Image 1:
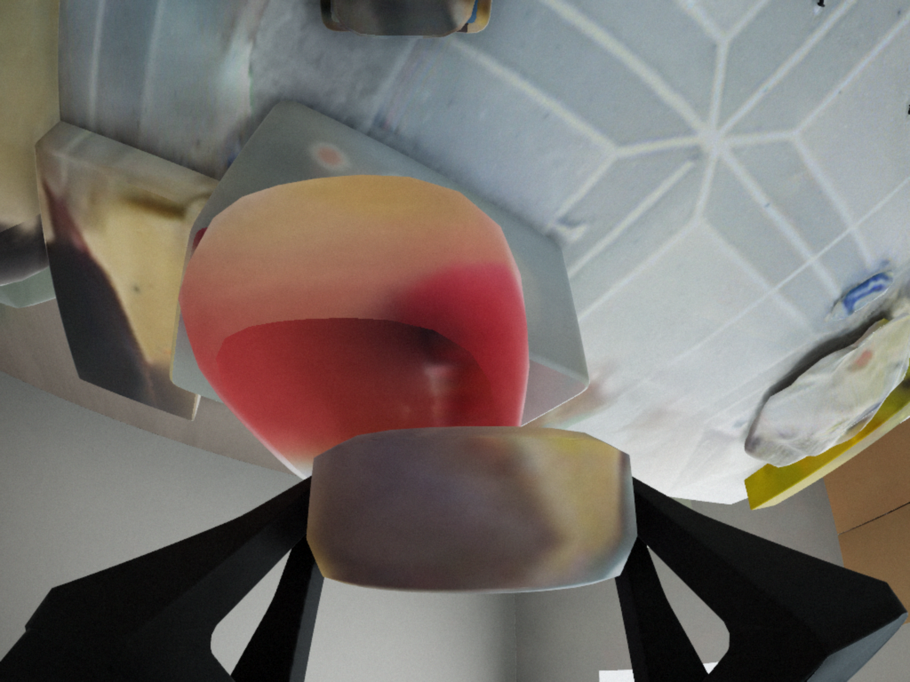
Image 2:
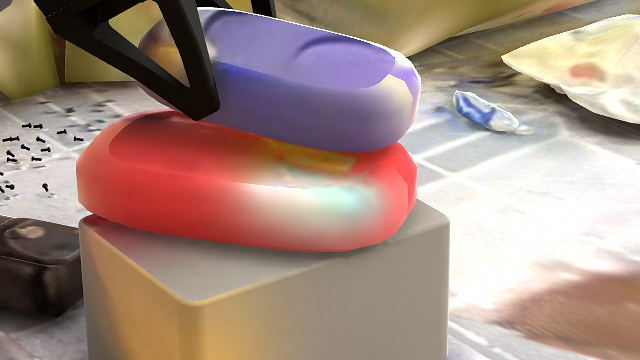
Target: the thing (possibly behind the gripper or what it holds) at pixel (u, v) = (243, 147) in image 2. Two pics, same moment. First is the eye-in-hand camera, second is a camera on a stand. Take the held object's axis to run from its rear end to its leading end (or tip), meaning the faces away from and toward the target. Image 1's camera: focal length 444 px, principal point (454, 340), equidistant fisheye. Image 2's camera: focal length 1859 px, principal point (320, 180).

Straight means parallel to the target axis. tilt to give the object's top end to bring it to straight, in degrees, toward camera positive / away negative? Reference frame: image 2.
-3°
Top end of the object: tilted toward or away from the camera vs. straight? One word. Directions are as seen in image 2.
toward
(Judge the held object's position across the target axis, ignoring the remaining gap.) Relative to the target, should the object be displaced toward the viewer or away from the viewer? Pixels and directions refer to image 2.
Toward the viewer
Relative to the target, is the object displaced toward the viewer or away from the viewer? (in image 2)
Away from the viewer
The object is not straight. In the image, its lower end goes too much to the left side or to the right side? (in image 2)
left
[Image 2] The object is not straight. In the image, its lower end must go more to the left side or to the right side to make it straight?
right
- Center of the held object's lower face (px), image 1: (468, 486)
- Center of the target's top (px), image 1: (376, 447)
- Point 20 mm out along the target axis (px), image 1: (371, 511)
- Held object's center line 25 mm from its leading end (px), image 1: (468, 570)
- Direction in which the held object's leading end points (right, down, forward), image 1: [0.01, -0.87, 0.48]
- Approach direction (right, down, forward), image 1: [0.00, -0.81, 0.59]
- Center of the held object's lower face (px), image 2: (273, 104)
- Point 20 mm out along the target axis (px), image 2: (242, 106)
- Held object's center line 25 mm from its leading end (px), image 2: (278, 54)
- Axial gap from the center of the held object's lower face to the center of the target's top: 11 mm
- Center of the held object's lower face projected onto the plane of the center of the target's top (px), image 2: (273, 125)
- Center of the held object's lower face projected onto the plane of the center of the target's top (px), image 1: (468, 452)
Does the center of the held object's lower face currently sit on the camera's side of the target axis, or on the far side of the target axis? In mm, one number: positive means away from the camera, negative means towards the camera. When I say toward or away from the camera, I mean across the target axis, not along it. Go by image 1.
+1
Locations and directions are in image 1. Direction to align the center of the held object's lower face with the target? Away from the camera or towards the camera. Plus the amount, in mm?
Towards, 1 mm
